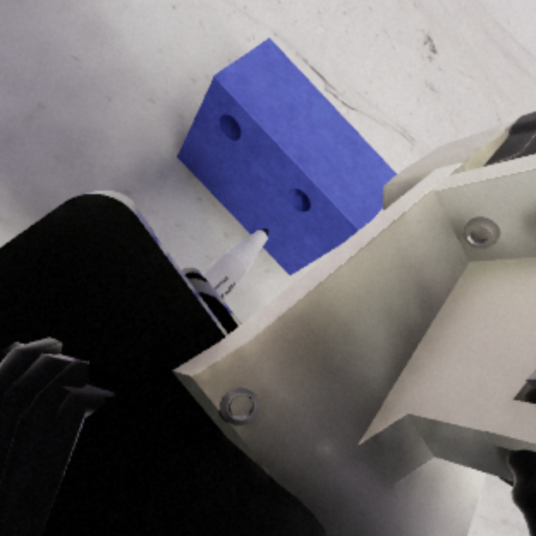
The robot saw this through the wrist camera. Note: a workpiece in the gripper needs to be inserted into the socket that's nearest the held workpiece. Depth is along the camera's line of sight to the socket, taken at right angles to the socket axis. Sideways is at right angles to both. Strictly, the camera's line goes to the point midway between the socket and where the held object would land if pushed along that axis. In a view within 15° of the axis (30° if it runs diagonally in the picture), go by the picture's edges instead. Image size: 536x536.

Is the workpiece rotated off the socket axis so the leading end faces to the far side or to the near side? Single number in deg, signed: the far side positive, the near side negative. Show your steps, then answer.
Leading end at (268, 229)
30 mm back along its center line: (228, 270)
If it were straight, that would be at (224, 272)
The difference has a component of 4.0 px to the near side
At about 1.08 px/mm, that's 4.0 / 1.08 = 3.7 mm
Its tail end leans asin(3.7 / 30) = 7° that way, so its leading end points to the far side
Answer: 7
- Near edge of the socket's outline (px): (305, 193)
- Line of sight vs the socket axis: 52°
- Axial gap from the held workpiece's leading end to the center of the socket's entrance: 21.4 mm
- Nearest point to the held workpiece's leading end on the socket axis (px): (270, 227)
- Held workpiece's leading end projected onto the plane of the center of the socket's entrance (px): (296, 201)
